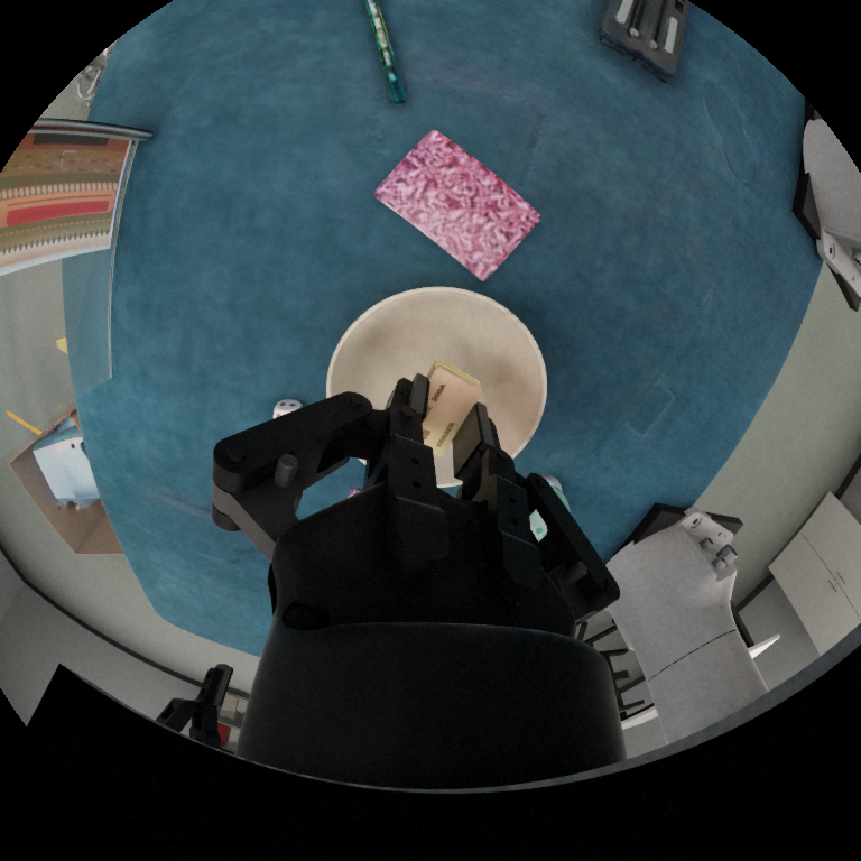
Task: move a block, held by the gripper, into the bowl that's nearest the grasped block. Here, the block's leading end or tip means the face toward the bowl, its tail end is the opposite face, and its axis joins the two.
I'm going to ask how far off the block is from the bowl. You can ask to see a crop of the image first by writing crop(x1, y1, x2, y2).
crop(290, 150, 680, 540)
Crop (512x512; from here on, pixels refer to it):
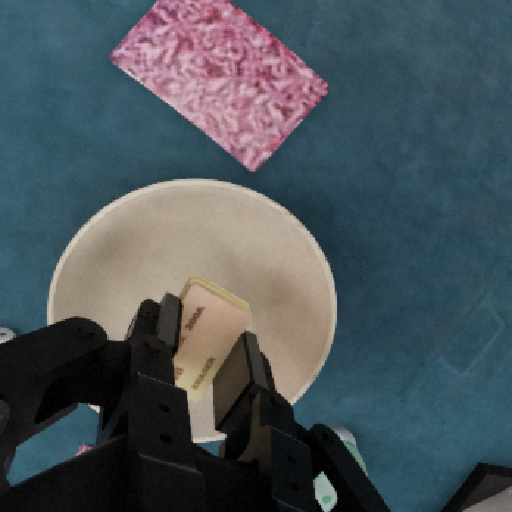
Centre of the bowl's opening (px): (193, 329)
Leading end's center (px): (195, 333)
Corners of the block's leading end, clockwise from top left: (192, 271), (251, 301), (198, 388), (142, 363)
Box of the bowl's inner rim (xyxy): [52, 187, 331, 439]
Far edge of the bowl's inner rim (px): (204, 438)
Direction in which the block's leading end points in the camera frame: [0.01, -0.49, 0.87]
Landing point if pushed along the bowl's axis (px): (195, 330)
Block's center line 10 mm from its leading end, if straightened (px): (196, 345)
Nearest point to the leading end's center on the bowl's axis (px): (194, 332)

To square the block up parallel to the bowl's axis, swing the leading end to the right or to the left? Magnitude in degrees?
Left, 2°

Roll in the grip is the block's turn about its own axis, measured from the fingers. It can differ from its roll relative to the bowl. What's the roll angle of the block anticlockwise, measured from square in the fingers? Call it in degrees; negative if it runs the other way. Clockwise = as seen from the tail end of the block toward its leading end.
0

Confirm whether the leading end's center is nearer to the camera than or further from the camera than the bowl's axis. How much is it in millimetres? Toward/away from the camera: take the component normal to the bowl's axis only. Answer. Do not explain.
Further, 0.4 mm

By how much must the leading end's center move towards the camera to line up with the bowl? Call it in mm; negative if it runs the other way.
+0.4
